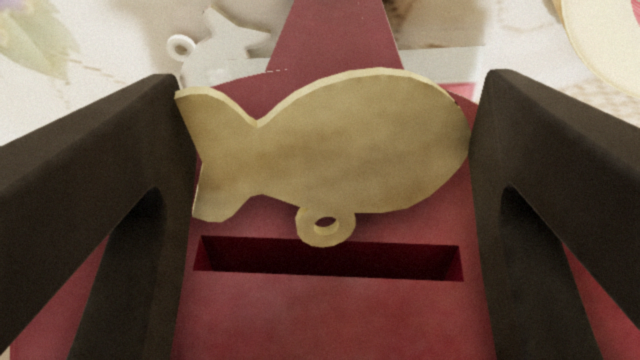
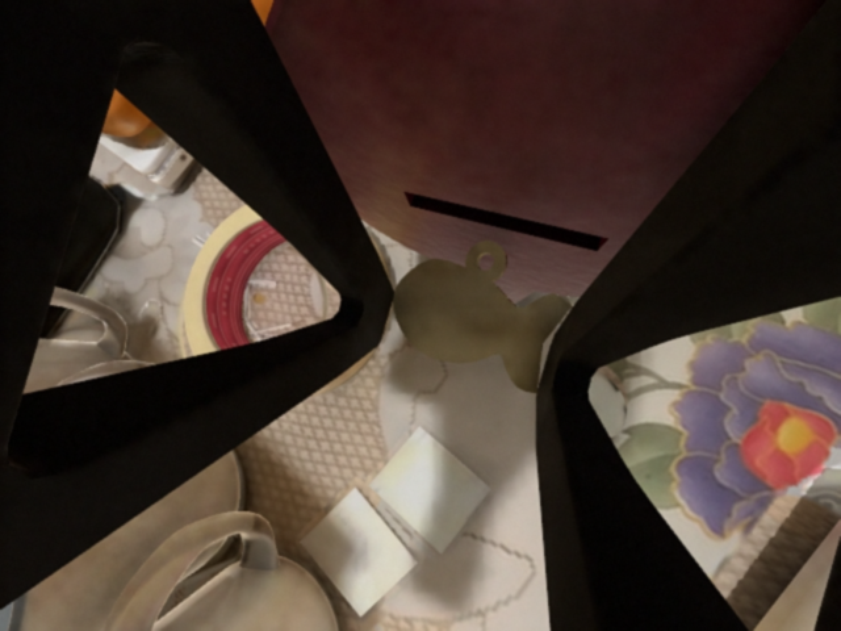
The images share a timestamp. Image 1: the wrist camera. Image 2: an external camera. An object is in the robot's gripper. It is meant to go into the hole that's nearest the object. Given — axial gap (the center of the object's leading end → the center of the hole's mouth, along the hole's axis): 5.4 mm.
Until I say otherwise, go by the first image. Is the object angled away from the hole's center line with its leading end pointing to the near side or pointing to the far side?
near side

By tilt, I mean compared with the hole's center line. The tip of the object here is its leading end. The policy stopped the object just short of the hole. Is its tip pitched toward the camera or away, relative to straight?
Its tip is pitched toward the camera.

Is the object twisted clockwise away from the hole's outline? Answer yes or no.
No

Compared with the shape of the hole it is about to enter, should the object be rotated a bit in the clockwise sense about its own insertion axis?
Yes

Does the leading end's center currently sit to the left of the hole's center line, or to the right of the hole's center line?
left

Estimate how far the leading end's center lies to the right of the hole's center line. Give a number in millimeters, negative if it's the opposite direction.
-0.6

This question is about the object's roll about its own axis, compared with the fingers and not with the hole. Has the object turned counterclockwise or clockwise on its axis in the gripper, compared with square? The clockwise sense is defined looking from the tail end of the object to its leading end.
counterclockwise
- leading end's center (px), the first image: (324, 242)
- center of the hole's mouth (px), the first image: (328, 257)
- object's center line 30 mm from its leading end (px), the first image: (329, 74)
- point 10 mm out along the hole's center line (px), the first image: (329, 226)
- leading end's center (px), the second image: (492, 242)
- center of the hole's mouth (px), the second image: (497, 220)
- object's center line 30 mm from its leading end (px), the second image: (453, 365)
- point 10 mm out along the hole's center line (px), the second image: (483, 260)
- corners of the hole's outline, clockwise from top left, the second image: (403, 191), (609, 238), (597, 251), (410, 206)
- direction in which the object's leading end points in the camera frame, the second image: [0.28, -0.95, -0.14]
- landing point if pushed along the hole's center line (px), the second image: (499, 220)
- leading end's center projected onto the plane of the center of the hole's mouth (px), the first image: (324, 259)
